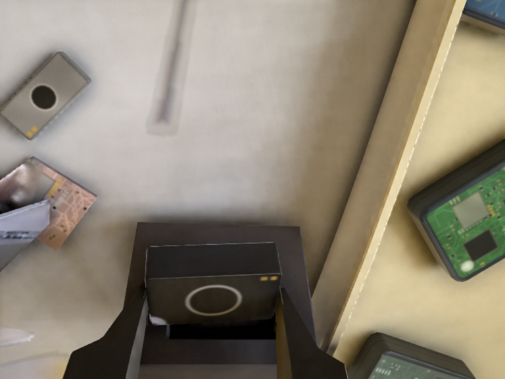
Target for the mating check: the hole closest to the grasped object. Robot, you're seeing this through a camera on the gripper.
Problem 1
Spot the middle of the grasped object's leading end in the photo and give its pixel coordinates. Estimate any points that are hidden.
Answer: (211, 306)
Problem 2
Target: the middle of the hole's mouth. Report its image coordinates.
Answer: (226, 322)
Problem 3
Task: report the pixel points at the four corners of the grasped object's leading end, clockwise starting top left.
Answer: (151, 294), (268, 288), (272, 319), (150, 326)
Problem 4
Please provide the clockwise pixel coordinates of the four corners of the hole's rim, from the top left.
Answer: (168, 305), (283, 306), (286, 339), (165, 339)
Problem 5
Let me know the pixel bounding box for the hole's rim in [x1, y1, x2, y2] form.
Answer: [165, 305, 286, 339]
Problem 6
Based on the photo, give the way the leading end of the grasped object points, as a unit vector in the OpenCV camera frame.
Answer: [-0.08, 0.70, 0.71]
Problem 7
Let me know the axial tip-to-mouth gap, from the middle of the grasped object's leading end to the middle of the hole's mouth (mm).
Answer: 7.7
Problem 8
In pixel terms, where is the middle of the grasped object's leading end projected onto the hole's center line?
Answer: (227, 308)
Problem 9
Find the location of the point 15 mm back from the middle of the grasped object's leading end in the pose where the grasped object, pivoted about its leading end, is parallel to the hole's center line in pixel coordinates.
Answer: (213, 277)
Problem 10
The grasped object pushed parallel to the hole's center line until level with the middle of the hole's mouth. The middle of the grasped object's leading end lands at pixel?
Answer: (210, 320)
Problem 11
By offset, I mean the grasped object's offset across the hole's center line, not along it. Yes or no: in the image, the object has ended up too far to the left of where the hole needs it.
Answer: Yes
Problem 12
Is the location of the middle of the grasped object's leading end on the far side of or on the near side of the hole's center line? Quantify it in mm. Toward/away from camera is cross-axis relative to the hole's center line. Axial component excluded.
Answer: 0.3 mm to the far side
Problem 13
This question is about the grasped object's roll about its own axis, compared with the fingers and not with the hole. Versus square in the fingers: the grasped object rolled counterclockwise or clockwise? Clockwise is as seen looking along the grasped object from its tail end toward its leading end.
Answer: Counterclockwise
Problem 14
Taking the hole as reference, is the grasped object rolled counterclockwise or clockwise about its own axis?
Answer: Counterclockwise
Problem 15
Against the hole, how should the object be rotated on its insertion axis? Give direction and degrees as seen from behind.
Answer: Clockwise 3.8°
